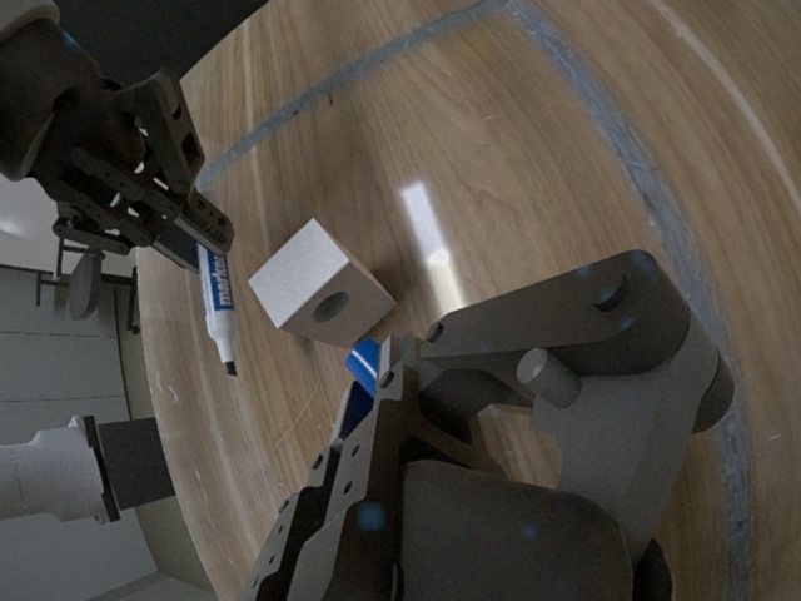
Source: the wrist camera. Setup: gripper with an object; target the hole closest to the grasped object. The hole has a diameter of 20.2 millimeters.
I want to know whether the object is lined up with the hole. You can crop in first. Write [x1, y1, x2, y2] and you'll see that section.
[250, 230, 420, 400]
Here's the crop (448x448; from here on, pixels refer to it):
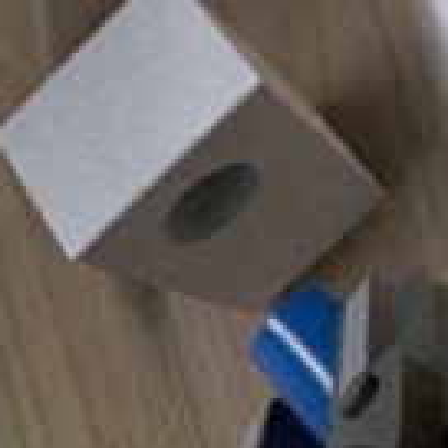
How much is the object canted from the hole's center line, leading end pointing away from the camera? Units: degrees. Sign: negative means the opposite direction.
0.3
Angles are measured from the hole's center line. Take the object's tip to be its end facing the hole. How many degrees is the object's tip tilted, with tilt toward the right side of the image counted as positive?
-6.8°
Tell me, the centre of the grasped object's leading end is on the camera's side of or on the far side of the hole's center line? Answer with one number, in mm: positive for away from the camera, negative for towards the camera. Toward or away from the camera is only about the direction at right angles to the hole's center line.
-13.4
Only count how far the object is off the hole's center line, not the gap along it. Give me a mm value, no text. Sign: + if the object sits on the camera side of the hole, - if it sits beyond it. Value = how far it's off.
13.4
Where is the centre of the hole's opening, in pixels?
(213, 204)
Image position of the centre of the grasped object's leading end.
(287, 320)
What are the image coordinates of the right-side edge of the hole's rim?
(260, 168)
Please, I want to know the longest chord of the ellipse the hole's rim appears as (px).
119 px
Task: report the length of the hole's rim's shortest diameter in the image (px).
52 px
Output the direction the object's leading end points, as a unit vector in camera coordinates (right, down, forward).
[-0.71, -0.63, 0.32]
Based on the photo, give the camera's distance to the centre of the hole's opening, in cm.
16.3 cm
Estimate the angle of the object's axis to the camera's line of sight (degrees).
72.0°
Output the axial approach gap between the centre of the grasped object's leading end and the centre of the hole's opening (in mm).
28.5 mm
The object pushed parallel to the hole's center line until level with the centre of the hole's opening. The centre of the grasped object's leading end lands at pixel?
(181, 181)
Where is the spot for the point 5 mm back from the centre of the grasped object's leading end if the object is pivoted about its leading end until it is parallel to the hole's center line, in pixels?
(308, 347)
